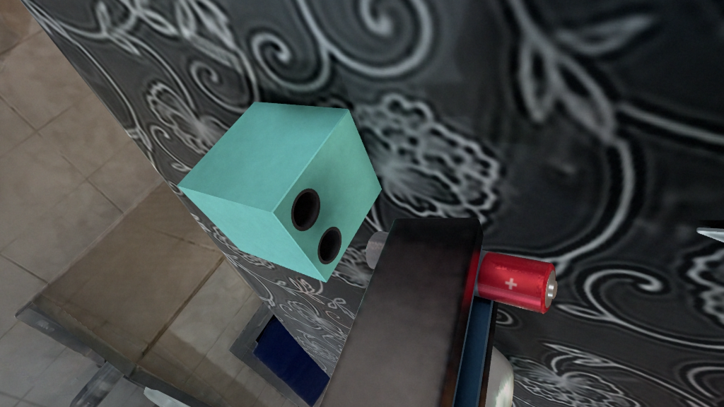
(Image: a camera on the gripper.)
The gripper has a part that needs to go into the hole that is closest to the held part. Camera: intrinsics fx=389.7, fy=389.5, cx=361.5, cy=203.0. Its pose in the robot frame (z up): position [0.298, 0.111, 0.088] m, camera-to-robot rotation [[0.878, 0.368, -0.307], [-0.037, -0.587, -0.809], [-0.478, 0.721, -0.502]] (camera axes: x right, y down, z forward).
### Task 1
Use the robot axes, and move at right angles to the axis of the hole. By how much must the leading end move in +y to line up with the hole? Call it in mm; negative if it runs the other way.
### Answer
1.2
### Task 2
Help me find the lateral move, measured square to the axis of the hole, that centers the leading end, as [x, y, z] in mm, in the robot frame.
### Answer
[-0.4, 1.2, -5.8]
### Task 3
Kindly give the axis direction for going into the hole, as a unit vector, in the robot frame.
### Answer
[-0.96, -0.28, 0.00]
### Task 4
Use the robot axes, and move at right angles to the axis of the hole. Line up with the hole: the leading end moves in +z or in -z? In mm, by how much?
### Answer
5.8 mm -z
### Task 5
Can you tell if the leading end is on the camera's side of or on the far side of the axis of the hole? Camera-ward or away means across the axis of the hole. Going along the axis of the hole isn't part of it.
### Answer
Camera's side
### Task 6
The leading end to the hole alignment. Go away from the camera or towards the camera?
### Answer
Away
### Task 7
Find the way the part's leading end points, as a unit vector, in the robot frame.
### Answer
[-0.92, -0.40, -0.01]
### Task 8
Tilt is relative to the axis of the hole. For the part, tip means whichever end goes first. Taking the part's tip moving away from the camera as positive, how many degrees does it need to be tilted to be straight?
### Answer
-6°
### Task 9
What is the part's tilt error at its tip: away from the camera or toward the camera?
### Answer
The tip is off by 6° away from the camera.
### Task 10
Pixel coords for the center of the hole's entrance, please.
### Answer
[306, 209]
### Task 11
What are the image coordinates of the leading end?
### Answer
[375, 249]
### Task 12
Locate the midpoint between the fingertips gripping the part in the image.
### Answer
[448, 259]
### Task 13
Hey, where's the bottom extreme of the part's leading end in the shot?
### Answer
[371, 268]
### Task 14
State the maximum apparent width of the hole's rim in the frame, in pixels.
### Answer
36
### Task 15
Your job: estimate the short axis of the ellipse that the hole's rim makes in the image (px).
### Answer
23
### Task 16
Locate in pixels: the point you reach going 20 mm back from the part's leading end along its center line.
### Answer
[443, 265]
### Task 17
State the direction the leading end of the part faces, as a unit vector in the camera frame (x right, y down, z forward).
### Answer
[-0.79, -0.11, 0.61]
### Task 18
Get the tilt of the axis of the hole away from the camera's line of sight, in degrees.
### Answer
51
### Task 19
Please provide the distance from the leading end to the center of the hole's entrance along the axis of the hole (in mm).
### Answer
28.0
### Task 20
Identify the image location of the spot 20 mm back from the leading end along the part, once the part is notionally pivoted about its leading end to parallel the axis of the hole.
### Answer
[446, 270]
